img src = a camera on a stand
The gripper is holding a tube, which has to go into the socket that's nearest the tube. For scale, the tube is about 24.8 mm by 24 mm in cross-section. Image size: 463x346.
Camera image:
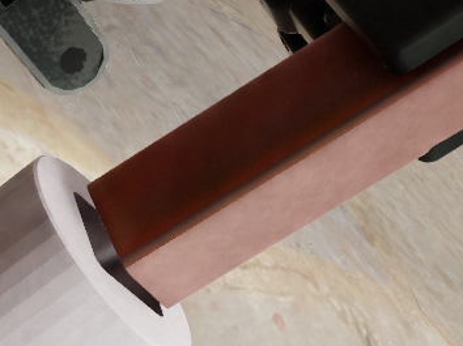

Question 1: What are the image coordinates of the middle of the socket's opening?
x=118, y=254
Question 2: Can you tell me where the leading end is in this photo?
x=128, y=248
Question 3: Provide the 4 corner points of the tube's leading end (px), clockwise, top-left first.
x=82, y=180, x=131, y=229, x=171, y=313, x=124, y=270
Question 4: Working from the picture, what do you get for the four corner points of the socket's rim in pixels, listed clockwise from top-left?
x=70, y=186, x=136, y=246, x=166, y=321, x=97, y=264
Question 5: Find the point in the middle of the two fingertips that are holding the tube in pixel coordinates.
x=456, y=85
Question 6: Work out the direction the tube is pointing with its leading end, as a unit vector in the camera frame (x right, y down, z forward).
[-0.85, 0.51, 0.13]
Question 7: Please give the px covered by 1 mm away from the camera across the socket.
1.2
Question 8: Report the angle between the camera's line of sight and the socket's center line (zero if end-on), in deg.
75
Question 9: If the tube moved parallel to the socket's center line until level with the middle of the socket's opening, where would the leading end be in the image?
x=119, y=254
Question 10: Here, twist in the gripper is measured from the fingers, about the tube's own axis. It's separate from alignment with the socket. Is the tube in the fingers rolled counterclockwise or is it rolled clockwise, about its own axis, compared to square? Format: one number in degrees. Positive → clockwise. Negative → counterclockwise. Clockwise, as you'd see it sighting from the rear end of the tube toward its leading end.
-8
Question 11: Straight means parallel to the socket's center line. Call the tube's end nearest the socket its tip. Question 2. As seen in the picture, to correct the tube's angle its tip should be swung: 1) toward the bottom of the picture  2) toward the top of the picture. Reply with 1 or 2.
1
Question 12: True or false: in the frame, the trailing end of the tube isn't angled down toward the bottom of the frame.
False
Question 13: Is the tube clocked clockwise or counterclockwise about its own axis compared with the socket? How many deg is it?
13° counterclockwise
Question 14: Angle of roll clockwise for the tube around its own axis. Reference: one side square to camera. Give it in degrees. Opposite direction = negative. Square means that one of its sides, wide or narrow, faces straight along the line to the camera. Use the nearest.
35
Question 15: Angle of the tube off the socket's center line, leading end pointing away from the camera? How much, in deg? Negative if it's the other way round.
-4
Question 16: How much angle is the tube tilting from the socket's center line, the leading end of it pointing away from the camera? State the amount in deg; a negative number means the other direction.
-4
